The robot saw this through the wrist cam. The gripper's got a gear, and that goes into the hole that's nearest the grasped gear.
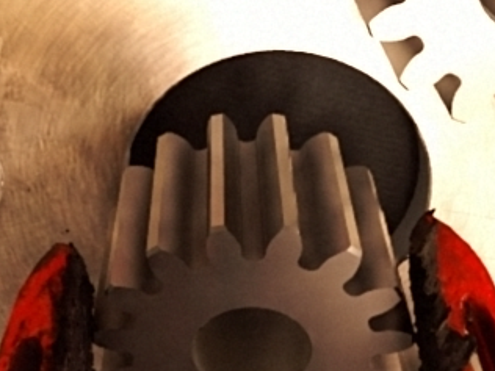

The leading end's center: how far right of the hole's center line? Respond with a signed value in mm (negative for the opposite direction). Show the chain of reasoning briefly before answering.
Leading end at [245, 224], hole at [275, 192]
Gap along the axis ≈ 8.9 mm
Pushed straight in, it lands at [244, 194]
Its miss has a component of 31.5 px left
Scale that way ≈ 6.02 px/mm
Offset = 31.5 / 6.02 = 5.2 mm
Answer: -5.2
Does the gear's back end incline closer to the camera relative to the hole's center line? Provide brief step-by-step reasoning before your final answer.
If it were straight, the gear would be seen about 33° from end-on
It's seen about 40° from end-on
Its back end leans 40 - 33 = 7° farther from the camera, so its leading end points closer to the camera
Answer: No
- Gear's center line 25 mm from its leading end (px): [251, 349]
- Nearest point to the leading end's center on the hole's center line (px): [278, 222]
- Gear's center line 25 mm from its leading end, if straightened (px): [250, 331]
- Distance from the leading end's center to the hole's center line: 5.2 mm
